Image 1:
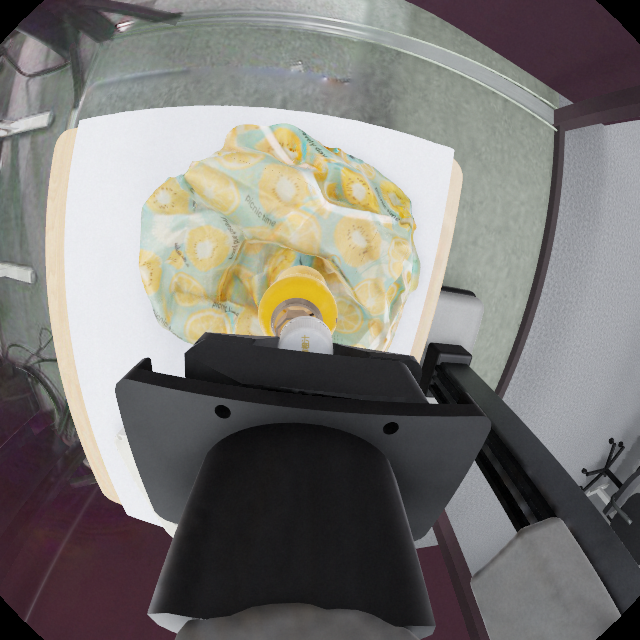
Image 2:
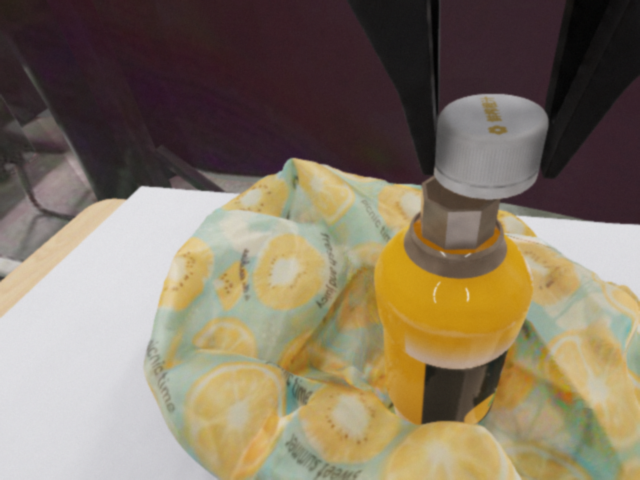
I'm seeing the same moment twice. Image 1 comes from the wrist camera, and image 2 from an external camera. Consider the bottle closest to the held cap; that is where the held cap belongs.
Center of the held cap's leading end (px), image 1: x=305, y=340
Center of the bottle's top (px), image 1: x=295, y=336
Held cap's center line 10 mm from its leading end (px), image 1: x=305, y=347
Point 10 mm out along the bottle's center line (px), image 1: x=294, y=342
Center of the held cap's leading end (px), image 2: x=483, y=170
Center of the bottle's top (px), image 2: x=459, y=189
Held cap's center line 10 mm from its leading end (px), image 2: x=487, y=142
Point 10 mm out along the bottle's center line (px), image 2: x=462, y=163
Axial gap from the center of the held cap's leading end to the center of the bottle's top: 7.3 mm
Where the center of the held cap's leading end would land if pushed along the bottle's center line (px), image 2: x=480, y=189
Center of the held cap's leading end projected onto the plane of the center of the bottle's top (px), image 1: x=305, y=336
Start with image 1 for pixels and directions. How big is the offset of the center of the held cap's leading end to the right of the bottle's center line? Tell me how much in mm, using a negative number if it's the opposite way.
6.6
